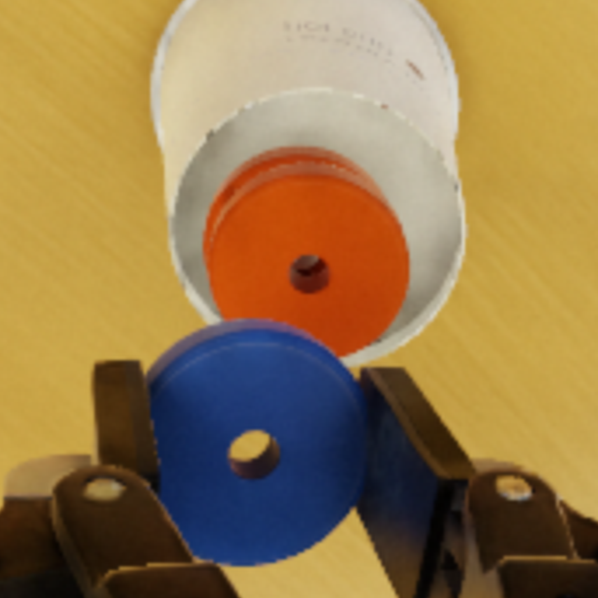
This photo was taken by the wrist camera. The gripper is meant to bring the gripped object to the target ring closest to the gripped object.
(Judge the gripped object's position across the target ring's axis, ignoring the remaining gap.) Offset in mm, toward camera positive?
-9.9 mm
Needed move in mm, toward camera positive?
9.9 mm
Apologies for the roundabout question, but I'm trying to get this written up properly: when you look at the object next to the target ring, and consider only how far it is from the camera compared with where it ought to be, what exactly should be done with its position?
Move it closer to the camera
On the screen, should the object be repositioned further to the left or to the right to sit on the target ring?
It should be repositioned further to the right.
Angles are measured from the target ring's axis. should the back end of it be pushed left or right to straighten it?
left
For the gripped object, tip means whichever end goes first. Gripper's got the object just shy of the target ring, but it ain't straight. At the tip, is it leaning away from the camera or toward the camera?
Away
